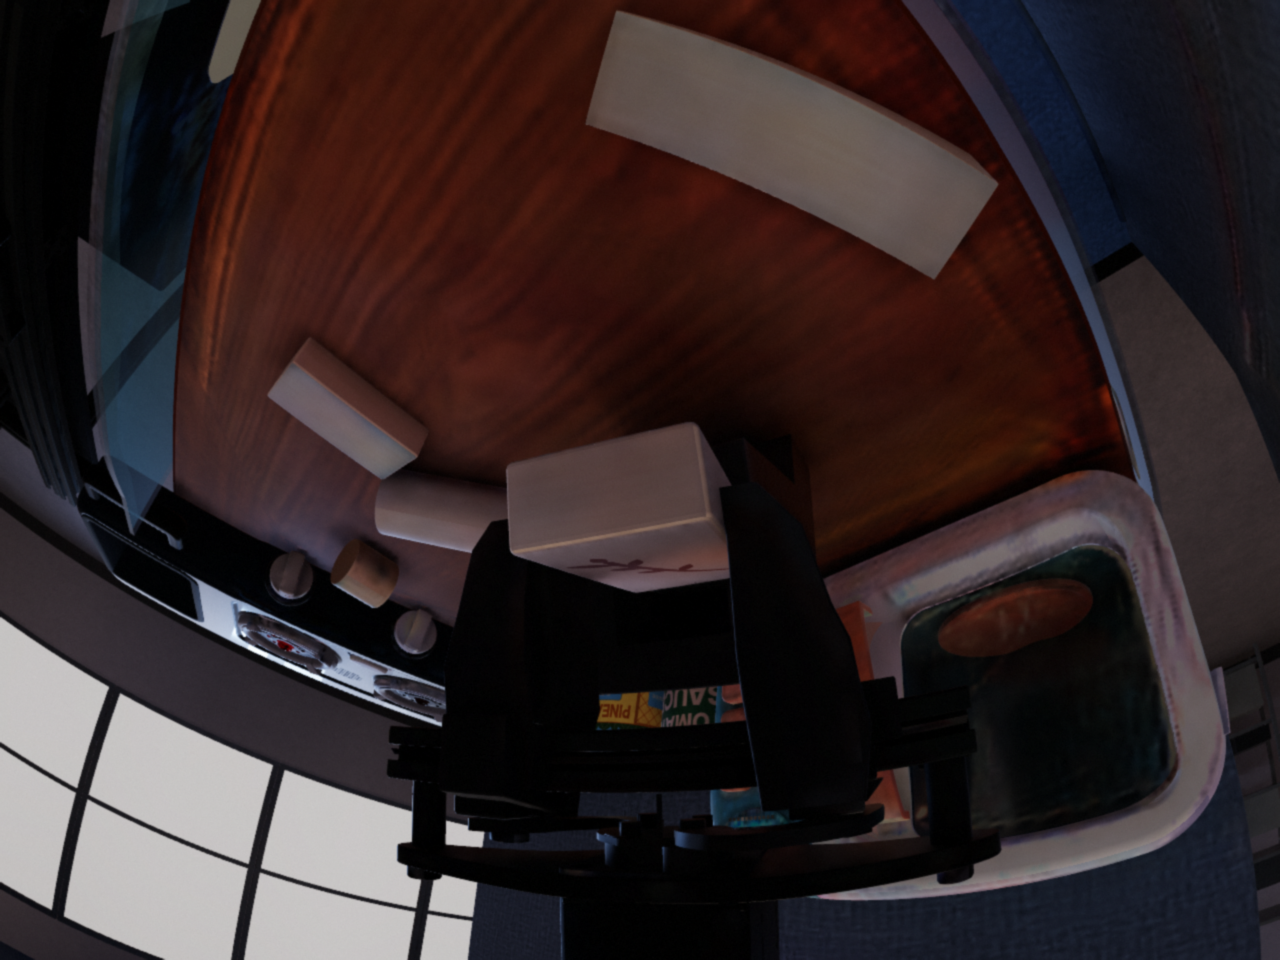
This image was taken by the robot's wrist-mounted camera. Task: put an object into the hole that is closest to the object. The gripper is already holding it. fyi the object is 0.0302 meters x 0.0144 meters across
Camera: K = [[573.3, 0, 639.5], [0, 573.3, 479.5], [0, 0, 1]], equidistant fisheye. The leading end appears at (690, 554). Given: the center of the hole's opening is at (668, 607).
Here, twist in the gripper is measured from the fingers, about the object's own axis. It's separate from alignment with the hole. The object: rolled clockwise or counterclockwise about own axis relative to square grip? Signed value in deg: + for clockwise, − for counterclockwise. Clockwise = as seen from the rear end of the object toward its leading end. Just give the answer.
-1.3
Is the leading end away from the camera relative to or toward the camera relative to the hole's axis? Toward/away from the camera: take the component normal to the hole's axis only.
toward
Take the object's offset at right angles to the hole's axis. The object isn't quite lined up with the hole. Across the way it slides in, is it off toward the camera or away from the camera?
toward
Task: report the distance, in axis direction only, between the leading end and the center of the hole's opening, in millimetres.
6.7
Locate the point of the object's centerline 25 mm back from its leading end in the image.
(663, 535)
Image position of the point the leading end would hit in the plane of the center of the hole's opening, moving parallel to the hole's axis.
(702, 558)
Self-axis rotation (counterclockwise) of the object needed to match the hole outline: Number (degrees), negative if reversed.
-1.1
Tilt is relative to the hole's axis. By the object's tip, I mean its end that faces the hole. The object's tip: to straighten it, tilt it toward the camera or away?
Toward, by 13.1°.
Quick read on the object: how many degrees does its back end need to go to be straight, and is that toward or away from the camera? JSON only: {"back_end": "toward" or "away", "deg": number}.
{"back_end": "away", "deg": 13.1}
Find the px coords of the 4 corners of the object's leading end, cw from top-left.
(627, 536), (748, 513), (758, 573), (633, 593)
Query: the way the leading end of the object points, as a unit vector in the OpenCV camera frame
[0.30, 0.27, 0.91]
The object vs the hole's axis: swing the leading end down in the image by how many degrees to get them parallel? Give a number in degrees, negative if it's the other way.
-3.0
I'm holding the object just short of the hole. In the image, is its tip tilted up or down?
Down
